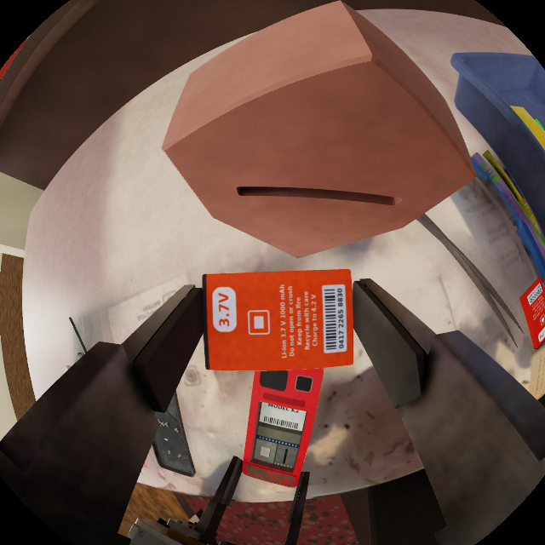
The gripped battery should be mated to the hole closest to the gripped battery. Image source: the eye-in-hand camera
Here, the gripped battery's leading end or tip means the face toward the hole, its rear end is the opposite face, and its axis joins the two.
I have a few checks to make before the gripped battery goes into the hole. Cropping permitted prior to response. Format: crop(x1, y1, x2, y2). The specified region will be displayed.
crop(120, 120, 440, 440)
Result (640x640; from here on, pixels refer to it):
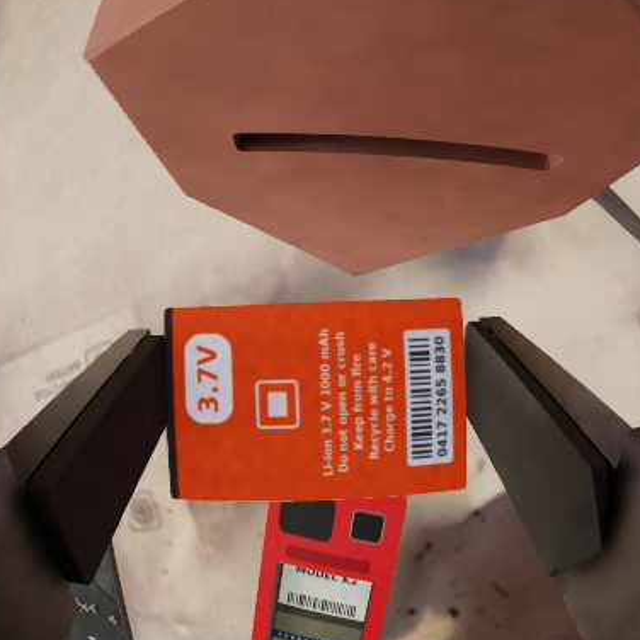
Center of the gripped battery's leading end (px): [312, 303]
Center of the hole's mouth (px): [406, 147]
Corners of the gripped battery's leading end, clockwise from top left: [162, 306], [463, 296], [453, 300], [171, 310]
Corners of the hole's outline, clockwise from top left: [231, 133], [567, 157], [550, 171], [237, 151]
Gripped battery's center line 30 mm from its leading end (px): [318, 476]
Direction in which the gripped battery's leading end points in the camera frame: [-0.03, -0.99, 0.12]
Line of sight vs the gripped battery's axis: 83 degrees
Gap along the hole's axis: 22 mm
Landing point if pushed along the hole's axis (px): [317, 182]
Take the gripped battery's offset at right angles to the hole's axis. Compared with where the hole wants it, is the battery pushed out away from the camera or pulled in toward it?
Pushed out
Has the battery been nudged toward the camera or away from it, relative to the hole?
Away from it
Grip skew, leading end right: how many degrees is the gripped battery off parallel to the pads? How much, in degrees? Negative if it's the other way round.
0
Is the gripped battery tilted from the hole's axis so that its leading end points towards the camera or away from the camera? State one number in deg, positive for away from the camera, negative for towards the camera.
-1
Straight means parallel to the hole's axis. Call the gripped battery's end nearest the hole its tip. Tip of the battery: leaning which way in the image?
Left
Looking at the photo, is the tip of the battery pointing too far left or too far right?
It's pointing too far left.
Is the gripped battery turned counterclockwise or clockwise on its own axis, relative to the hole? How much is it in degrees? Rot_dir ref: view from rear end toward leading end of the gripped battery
Clockwise, 1 degree
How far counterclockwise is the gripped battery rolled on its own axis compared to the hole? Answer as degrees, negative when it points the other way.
-1
